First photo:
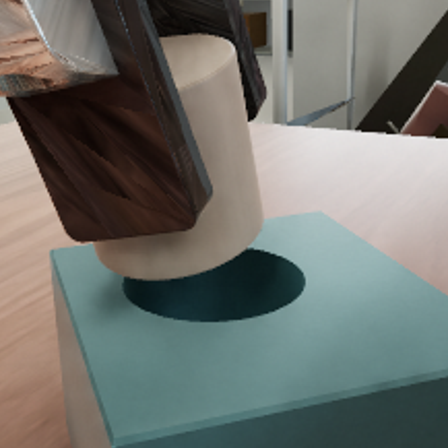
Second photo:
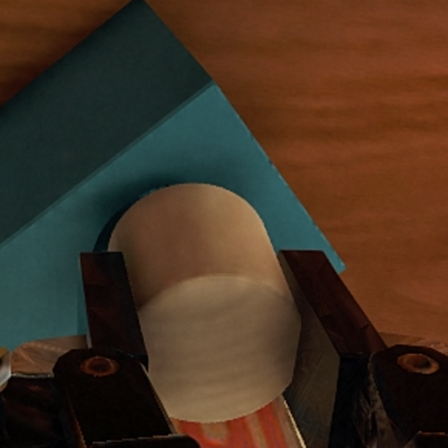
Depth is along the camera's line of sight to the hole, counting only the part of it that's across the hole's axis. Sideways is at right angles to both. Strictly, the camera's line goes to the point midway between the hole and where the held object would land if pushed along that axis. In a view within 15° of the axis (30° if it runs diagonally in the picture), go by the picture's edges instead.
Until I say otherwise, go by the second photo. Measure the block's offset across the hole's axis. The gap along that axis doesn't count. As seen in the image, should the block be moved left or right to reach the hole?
Left

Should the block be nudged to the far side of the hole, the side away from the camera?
Yes

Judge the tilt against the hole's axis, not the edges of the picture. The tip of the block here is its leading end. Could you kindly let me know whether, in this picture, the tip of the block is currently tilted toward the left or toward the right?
The tip is tilted toward the right.

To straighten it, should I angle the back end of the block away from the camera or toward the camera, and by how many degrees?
Away from the camera, 10.7 degrees

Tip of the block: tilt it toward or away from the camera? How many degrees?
Toward, 10.7°

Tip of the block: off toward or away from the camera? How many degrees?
Away, 10.7°
